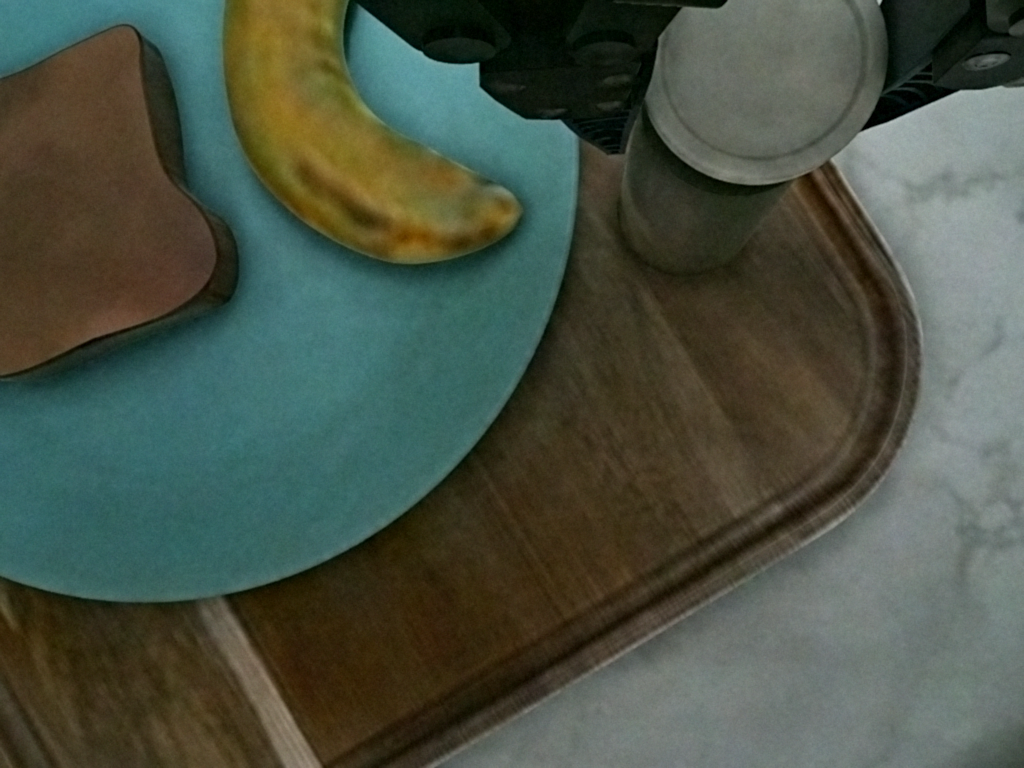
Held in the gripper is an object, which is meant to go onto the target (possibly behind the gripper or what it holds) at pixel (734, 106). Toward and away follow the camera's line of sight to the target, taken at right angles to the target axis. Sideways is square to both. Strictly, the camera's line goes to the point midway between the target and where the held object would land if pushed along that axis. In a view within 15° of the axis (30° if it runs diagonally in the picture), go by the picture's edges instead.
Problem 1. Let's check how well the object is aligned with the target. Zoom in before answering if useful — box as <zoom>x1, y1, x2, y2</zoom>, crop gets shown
<zoom>470, 0, 900, 430</zoom>
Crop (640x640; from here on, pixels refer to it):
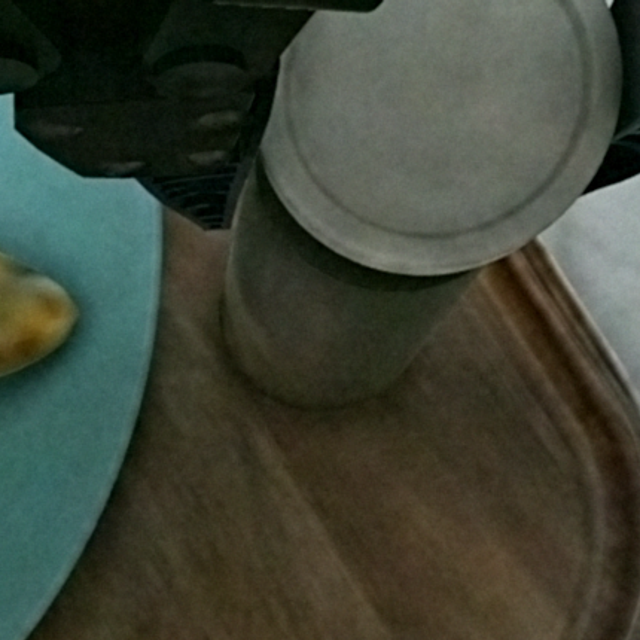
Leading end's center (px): (427,99)
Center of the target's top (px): (393,158)
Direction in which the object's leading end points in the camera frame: [0.07, -0.02, 1.00]
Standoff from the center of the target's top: 26.0 mm
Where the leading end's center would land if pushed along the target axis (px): (387,176)

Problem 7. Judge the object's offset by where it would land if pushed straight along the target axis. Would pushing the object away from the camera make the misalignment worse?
No

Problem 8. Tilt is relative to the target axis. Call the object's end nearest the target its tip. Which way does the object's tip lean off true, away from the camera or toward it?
Away
